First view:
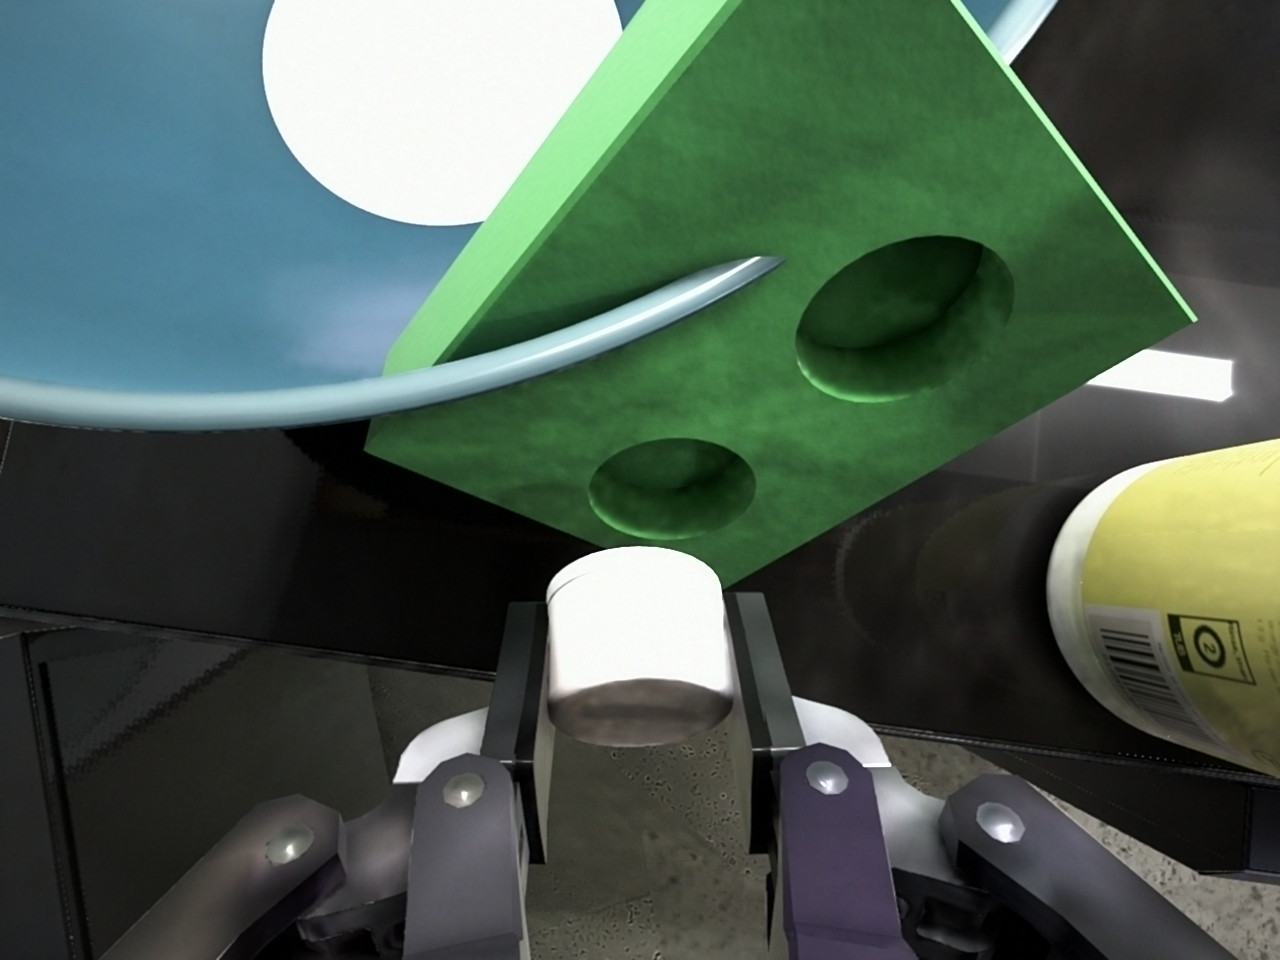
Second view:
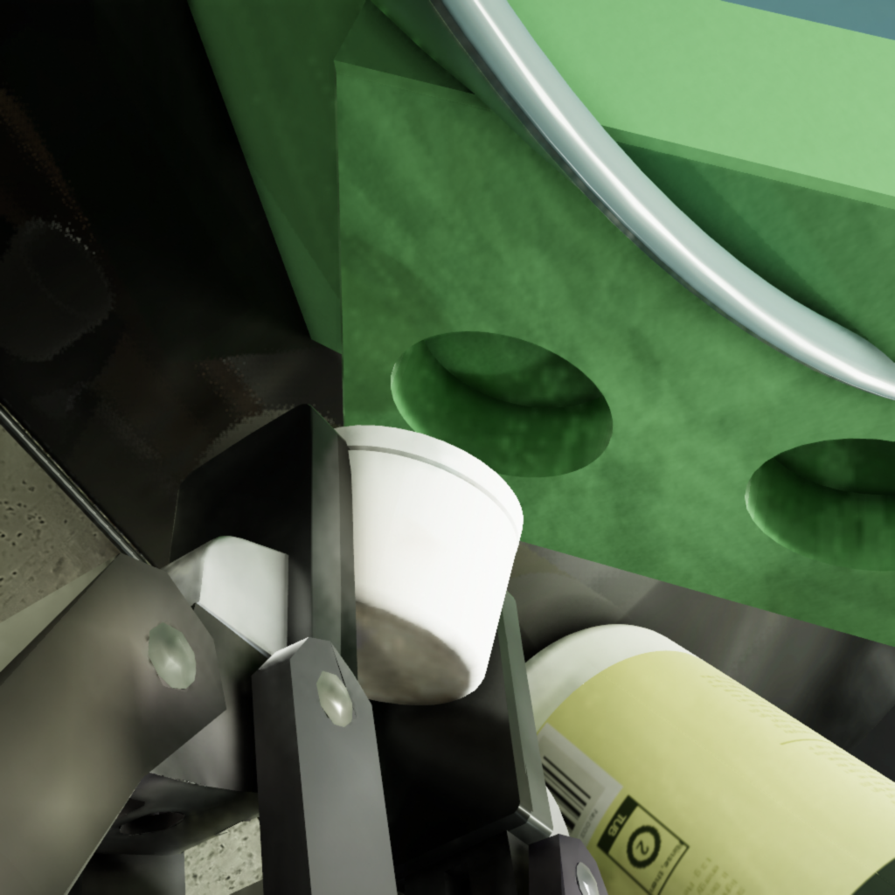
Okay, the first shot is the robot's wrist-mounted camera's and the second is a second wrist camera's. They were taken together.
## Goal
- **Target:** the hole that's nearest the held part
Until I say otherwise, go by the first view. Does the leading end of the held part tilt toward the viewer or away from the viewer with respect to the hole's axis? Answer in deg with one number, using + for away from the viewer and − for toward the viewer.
1
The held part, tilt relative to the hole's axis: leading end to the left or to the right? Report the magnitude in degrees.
left, 1°
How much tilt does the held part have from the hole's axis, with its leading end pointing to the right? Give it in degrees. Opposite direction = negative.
-1
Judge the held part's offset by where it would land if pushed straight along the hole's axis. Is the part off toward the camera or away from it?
away
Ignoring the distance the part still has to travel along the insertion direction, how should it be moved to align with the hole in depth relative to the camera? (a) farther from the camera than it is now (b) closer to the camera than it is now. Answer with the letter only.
b
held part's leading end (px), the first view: (634, 594)
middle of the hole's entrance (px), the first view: (672, 493)
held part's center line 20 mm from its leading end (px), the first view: (640, 701)
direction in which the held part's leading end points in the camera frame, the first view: [-0.05, -0.78, 0.62]
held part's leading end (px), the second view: (407, 496)
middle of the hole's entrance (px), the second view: (499, 410)
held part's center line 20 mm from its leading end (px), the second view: (360, 635)
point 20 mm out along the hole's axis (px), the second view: (461, 528)
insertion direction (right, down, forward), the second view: [0.27, -0.80, 0.54]
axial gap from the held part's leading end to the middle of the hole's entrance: 20.1 mm
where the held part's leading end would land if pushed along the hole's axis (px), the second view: (449, 377)
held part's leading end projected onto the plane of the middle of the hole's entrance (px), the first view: (630, 504)
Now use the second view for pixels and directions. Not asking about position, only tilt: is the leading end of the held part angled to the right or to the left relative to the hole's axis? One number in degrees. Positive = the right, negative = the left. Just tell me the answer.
-1
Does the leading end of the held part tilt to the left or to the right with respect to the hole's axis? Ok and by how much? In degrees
left, 1°
